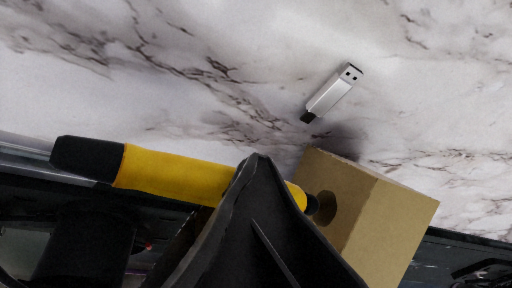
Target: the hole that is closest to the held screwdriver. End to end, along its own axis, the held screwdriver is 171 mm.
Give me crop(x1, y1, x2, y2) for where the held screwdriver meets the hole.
crop(270, 150, 370, 250)
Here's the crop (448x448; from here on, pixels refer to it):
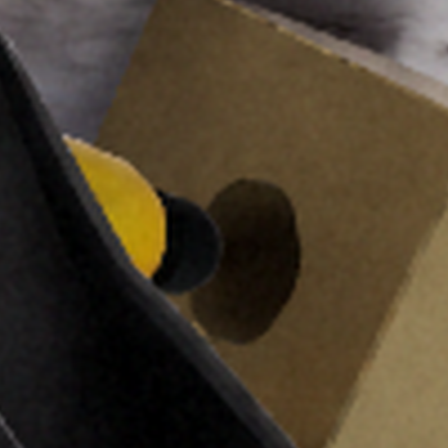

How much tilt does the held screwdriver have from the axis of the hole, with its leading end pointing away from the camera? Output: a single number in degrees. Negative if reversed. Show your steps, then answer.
Leading end at [197, 250]
10 mm back along its center line: [141, 238]
If it were straight, that would be at [133, 232]
The difference has a component of 8.0 px nearer to the camera
At about 4.81 px/mm, that's 8.0 / 4.81 = 1.7 mm
Its rear end leans asin(1.7 / 10) = 10° that way, so its leading end points further from the camera
=> 10

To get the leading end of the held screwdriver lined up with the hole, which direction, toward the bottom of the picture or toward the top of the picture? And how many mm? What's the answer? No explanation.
0.4 mm up

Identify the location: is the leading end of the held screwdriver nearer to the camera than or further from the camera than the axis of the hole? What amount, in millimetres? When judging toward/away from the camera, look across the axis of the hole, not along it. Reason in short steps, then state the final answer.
Leading end at [197, 250], hole at [240, 259]
Gap along the axis ≈ 12.9 mm
Pushed straight in, it lands at [275, 272]
Its miss has a component of 37.3 px nearer to the camera
Scale that way ≈ 5.13 px/mm
Offset = 37.3 / 5.13 = 7.3 mm
=> 7.3 mm nearer

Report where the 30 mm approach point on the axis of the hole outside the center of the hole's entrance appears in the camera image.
[56, 206]

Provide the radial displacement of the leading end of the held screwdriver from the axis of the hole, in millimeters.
7.3
